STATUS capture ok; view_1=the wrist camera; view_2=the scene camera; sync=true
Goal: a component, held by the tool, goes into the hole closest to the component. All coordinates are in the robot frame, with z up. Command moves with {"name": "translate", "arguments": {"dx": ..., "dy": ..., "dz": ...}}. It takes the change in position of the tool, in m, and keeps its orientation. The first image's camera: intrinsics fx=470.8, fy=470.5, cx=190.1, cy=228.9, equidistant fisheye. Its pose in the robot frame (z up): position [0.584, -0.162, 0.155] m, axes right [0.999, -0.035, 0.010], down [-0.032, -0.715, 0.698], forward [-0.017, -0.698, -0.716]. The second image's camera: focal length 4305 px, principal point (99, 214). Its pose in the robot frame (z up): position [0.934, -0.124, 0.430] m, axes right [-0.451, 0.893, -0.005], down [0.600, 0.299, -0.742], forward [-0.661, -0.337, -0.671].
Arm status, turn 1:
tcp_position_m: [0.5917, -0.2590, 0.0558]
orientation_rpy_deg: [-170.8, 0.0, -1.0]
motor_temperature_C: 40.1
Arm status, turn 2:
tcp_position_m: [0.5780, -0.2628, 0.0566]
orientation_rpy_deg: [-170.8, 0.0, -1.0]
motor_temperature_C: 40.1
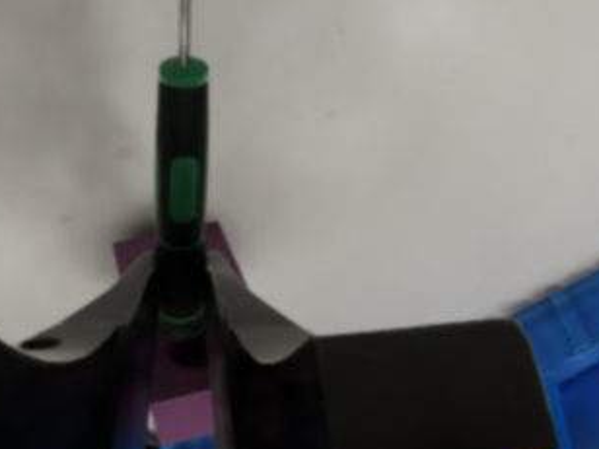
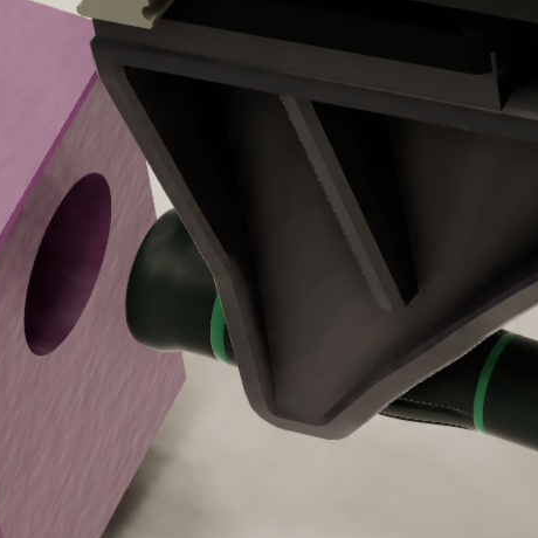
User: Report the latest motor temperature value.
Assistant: 40.1 C
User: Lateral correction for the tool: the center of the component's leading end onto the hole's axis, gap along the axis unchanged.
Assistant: {"name": "translate", "arguments": {"dx": 0.0053, "dy": 0.0000, "dz": 0.0019}}
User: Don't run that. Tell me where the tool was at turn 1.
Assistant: [0.5917, -0.2590, 0.0558]
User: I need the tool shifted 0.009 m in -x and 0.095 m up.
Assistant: {"name": "translate", "arguments": {"dx": -0.0090, "dy": 0.0000, "dz": 0.0950}}
